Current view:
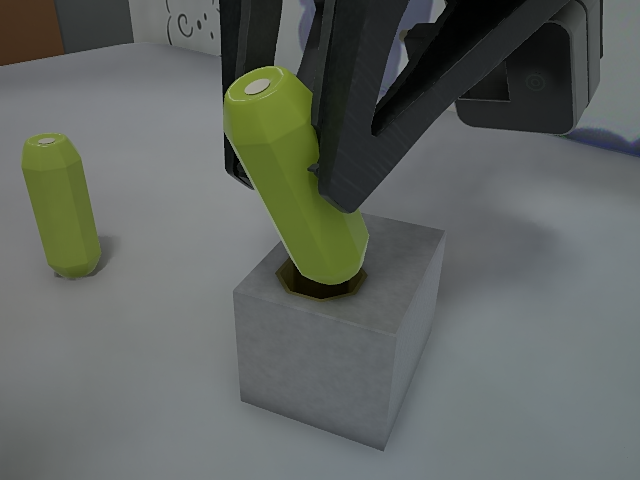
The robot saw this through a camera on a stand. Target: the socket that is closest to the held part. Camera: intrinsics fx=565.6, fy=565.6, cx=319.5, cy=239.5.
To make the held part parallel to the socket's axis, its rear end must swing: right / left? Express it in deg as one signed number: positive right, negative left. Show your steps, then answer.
Leading end at x=337, y=265
50 mm back along its center line: x=260, y=93
If it were straight, that would be at x=346, y=60
The difference has a component of 82.9 px left
At about 5.05 px/mm, that's 82.9 / 5.05 = 16.4 mm
Its rear end leans asin(16.4 / 50) = 19° that way, so its leading end points right
Answer: 19

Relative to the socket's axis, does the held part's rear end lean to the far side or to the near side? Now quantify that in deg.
13° to the near side

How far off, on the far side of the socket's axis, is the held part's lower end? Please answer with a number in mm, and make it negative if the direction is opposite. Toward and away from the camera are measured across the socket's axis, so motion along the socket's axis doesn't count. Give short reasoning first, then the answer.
Leading end at x=337, y=265, socket at x=321, y=274
Gap along the axis ≈ 5.1 mm
Pushed straight in, it lands at x=337, y=281
Its miss has a component of 7.3 px to the near side
Scale that way ≈ 2.23 px/mm
Offset = 7.3 / 2.23 = 3.3 mm
Answer: -3.3
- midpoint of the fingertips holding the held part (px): x=288, y=185
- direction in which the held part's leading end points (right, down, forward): [0.32, 0.69, 0.65]
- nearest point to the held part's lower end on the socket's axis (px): x=321, y=257
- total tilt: 23°
